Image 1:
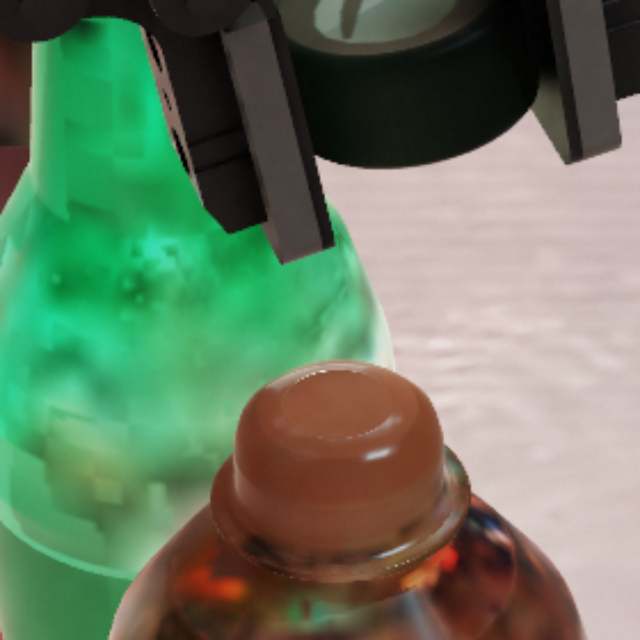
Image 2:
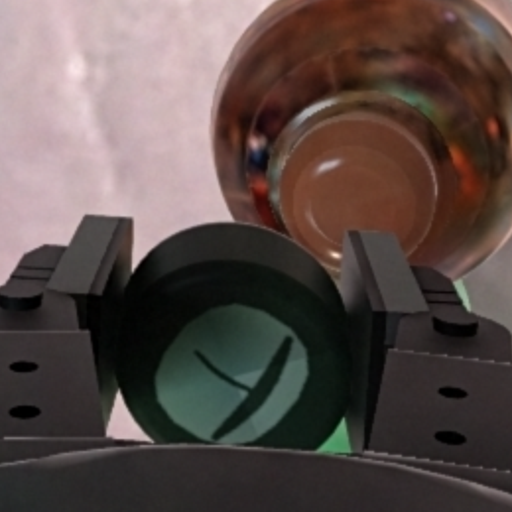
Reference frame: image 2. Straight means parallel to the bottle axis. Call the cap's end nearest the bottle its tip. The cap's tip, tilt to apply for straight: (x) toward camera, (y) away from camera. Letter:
y
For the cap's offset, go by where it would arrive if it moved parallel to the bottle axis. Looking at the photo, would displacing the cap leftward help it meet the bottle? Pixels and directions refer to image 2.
No
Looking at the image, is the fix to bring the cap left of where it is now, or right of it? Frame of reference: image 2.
The fix is to bring it right.
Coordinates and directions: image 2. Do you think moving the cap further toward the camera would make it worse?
No
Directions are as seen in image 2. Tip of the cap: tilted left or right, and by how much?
Left by 10°
